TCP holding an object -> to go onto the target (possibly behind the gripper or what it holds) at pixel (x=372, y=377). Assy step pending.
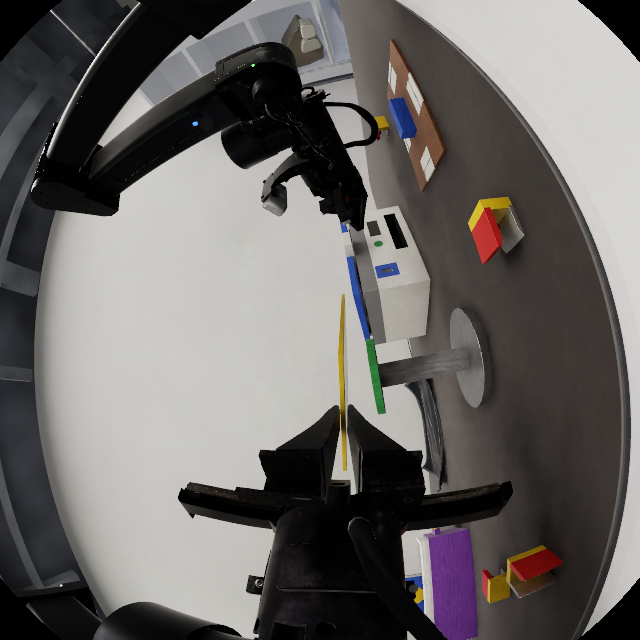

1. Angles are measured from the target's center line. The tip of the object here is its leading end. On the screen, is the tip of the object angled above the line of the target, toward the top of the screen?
No
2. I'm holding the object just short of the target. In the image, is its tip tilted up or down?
Down
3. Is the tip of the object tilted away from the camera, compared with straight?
Yes
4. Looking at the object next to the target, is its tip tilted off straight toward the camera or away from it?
Its tip is tilted off away from the camera.
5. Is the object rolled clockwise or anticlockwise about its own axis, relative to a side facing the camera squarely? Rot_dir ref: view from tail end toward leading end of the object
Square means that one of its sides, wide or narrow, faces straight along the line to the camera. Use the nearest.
clockwise
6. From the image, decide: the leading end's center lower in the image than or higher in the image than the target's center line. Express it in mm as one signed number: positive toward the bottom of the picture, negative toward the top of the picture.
-9.2
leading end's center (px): (346, 371)
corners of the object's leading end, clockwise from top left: (344, 294), (347, 380), (346, 471), (343, 354)
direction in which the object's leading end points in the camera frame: [0.99, -0.04, -0.11]
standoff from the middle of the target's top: 21.5 mm
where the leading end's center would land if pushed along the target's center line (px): (370, 367)
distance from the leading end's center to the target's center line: 19.6 mm
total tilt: 10 degrees
